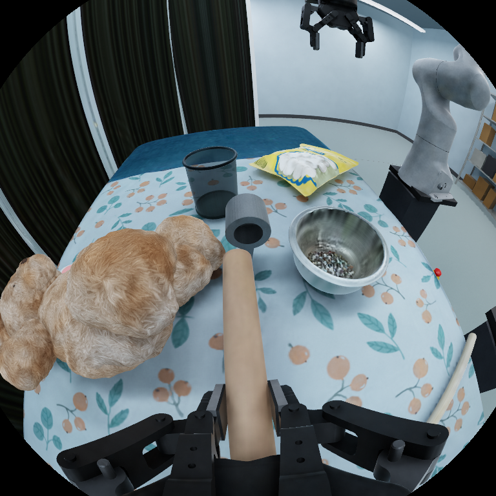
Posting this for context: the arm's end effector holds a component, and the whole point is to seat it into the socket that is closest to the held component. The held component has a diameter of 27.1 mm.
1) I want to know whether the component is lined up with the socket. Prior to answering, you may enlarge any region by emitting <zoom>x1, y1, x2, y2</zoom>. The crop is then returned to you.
<zoom>160, 130, 360, 330</zoom>
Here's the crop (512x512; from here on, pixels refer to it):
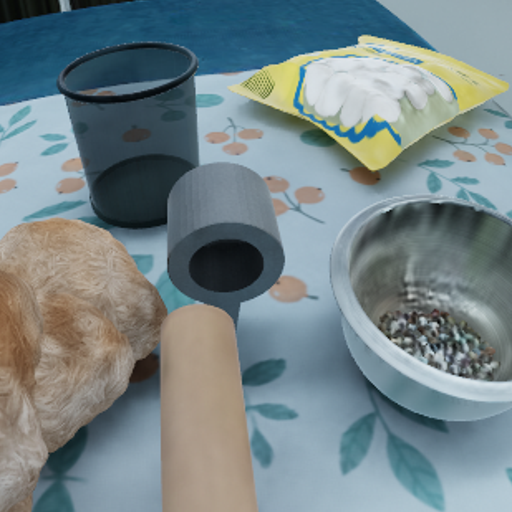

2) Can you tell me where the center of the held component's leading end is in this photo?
x=197, y=328

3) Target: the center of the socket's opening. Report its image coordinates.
x=226, y=267

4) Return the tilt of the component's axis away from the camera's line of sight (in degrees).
46.8°

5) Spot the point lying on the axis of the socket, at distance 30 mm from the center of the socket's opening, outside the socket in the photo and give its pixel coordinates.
x=232, y=323

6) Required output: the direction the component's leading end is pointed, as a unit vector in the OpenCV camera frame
[-0.08, -0.69, 0.72]

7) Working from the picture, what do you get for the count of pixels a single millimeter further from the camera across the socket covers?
1.7

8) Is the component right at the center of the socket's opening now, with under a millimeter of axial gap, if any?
no

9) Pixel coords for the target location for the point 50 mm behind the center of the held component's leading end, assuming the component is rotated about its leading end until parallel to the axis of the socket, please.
x=204, y=453

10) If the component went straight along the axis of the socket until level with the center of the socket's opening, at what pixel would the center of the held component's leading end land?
x=194, y=265

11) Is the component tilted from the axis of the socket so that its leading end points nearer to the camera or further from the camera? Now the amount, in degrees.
further, 4.8°

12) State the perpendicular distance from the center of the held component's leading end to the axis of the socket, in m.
0.013 m
